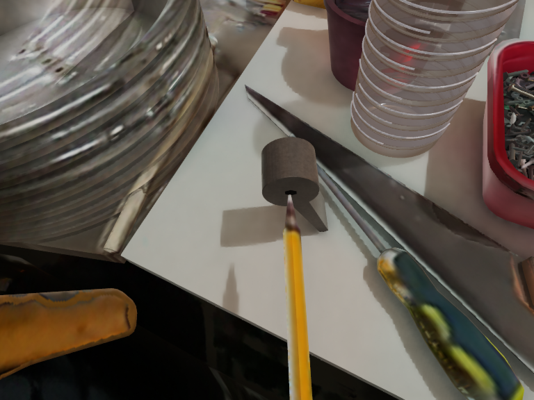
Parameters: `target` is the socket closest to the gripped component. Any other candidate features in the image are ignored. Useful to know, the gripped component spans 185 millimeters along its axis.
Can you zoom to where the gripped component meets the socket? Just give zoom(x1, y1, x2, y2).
zoom(250, 130, 370, 250)
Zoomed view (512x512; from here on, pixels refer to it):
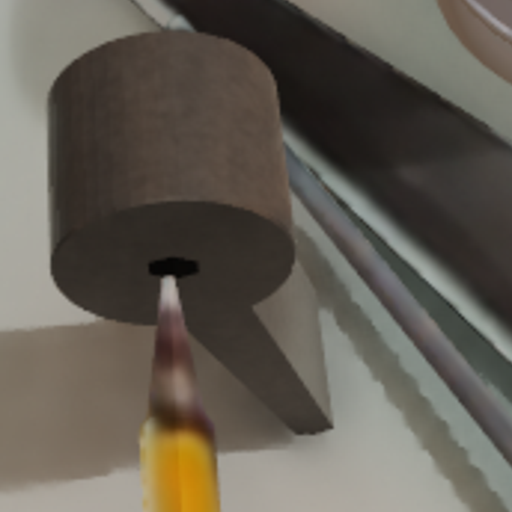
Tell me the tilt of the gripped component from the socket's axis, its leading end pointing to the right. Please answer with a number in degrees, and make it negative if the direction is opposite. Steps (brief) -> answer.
Leading end at x=168, y=278
30 mm back along its center line: x=179, y=473
If it were straight, that would be at x=182, y=473
The difference has a component of 2.9 px to the left
At about 7.6 px/mm, that's 2.9 / 7.6 = 0.4 mm
Its back end leans asin(0.4 / 30) = 1° that way, so its leading end points to the right
Answer: 1
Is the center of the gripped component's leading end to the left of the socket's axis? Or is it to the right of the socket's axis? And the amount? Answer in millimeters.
left, 0.9 mm
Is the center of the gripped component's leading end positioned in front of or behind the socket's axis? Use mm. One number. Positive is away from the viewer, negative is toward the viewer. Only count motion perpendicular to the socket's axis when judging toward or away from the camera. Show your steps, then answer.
Leading end at x=168, y=278, socket at x=173, y=268
Gap along the axis ≈ 14.0 mm
Pushed straight in, it lands at x=162, y=197
Its miss has a component of 71.2 px toward the viewer
Scale that way ≈ 3.46 px/mm
Offset = 71.2 / 3.46 = 20.6 mm
Answer: -20.6
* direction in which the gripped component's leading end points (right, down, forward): [-0.02, -0.87, 0.50]
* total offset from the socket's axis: 20.6 mm
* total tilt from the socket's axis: 1°
